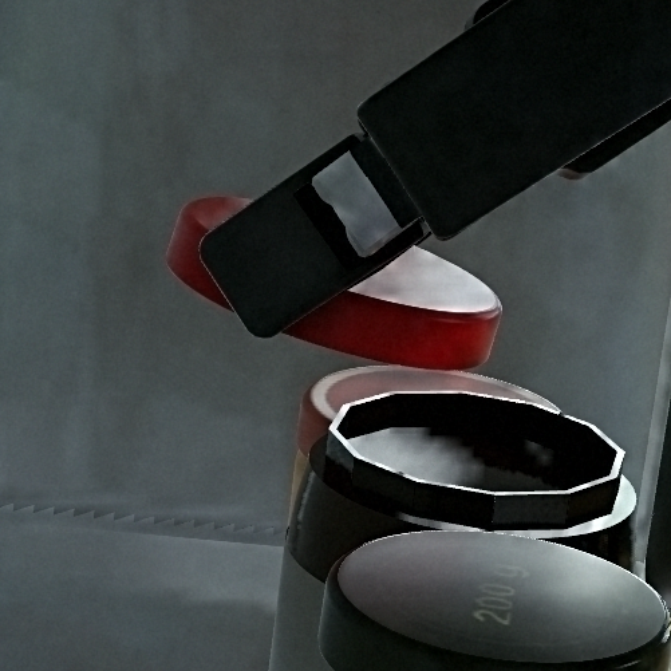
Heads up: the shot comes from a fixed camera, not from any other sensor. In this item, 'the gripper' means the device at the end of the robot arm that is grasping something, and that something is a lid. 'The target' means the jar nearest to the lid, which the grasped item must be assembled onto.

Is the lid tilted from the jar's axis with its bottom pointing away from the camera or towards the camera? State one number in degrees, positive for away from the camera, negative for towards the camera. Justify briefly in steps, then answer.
If it were straight, the lid would be seen about 73° from end-on
It's seen about 77° from end-on
Its upper end leans 77 - 73 = 4° away from the camera, so its bottom points towards the camera
Final answer: -4
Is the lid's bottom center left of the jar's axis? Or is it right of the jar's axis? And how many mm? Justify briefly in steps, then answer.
Bottom at (327, 307), jar at (477, 440)
Gap along the axis ≈ 23.0 mm
Pushed straight on, it lands at (313, 421)
Its miss has a component of 164.8 px left
Scale that way ≈ 5.21 px/mm
Offset = 164.8 / 5.21 = 31.6 mm
Final answer: Left, 31.6 mm
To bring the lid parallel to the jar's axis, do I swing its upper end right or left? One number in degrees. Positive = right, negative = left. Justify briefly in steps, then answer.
Bottom at (327, 307)
10 mm back along its center line: (342, 257)
If it were straight, that would be at (333, 256)
The difference has a component of 9.7 px right
At about 5.31 px/mm, that's 9.7 / 5.31 = 1.8 mm
Its upper end leans asin(1.8 / 10) = 10° that way, so its bottom points left
Final answer: -10
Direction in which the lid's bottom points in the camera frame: [-0.30, 0.92, 0.24]
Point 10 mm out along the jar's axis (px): (484, 391)
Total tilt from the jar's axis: 11 degrees
